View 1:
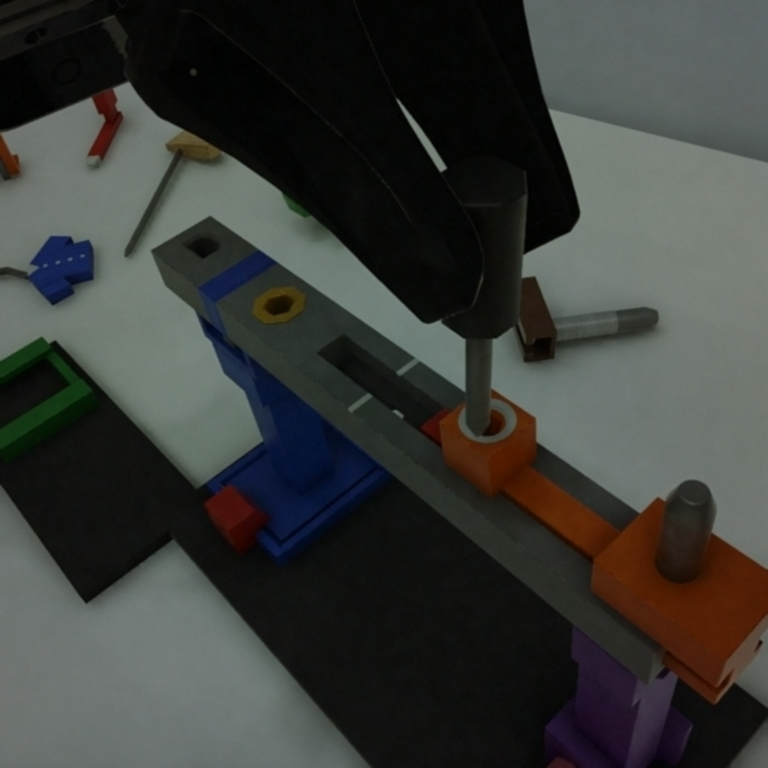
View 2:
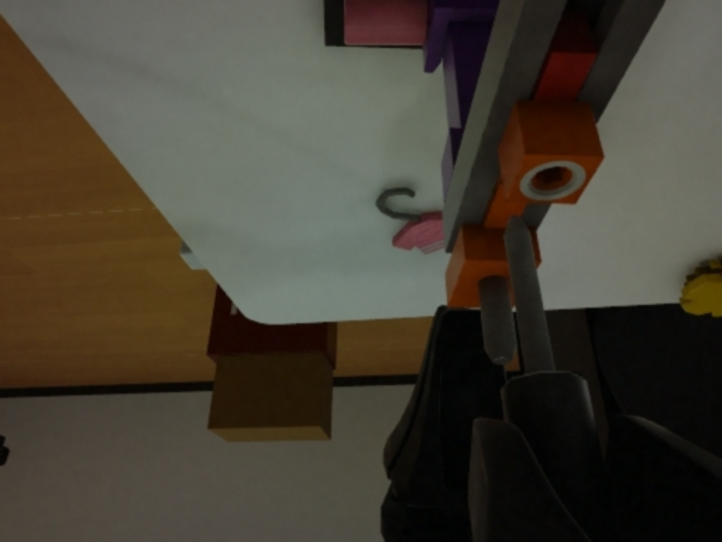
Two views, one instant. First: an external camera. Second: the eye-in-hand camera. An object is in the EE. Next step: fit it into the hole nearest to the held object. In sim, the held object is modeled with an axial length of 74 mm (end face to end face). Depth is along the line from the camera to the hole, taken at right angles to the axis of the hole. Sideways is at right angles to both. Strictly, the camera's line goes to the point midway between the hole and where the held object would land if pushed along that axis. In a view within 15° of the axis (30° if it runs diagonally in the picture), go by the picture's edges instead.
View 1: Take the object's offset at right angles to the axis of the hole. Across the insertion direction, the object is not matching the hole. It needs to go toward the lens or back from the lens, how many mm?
Back from the lens, 9.7 mm.
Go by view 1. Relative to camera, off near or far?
Near
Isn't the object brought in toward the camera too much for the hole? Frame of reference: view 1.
Yes
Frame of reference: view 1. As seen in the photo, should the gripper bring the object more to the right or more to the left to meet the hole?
It should bring it more to the right.
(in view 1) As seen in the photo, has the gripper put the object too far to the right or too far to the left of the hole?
It has put it too far to the left.
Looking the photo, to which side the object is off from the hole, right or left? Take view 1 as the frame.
Left
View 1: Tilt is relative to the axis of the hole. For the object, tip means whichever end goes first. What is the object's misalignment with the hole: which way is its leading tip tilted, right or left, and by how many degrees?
Left, 4 degrees
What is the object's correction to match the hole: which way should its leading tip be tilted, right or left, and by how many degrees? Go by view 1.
Right, 4 degrees
